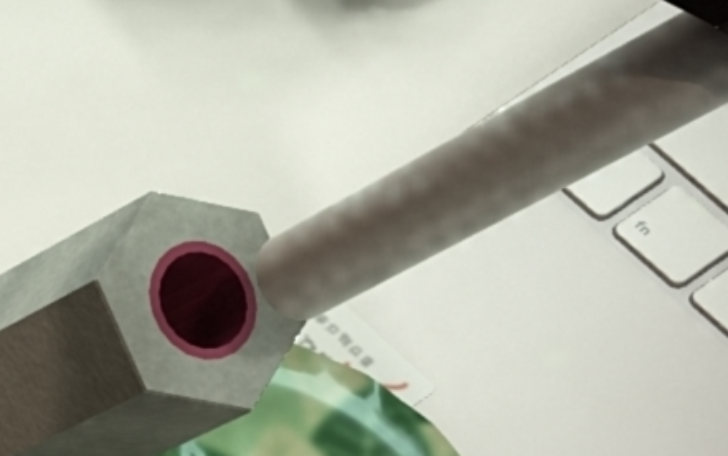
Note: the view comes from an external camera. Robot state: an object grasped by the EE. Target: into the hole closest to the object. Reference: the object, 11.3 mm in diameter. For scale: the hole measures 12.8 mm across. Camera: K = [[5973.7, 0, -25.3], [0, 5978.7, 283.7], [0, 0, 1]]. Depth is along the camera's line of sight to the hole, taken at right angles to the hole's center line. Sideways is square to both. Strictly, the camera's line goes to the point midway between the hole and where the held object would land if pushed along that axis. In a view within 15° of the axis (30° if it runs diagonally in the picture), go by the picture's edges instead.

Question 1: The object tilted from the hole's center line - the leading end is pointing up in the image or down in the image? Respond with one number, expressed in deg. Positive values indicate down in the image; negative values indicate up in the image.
1

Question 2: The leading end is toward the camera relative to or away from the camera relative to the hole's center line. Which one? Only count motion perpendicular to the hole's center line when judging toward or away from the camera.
Toward

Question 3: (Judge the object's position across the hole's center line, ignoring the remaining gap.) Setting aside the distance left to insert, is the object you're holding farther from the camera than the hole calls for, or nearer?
Nearer

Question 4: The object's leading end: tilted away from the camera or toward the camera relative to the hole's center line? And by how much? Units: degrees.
Toward, 1°

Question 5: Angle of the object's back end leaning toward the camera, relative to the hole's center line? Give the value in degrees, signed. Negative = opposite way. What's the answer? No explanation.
-1
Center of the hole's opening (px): (203, 300)
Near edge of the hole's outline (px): (165, 319)
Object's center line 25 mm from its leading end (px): (398, 221)
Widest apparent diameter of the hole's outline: 100 px
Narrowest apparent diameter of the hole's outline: 84 px
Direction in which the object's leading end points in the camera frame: [-0.45, 0.27, 0.85]
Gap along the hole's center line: 28.2 mm
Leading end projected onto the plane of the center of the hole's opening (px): (187, 330)
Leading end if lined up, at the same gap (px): (310, 245)
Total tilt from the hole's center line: 1°
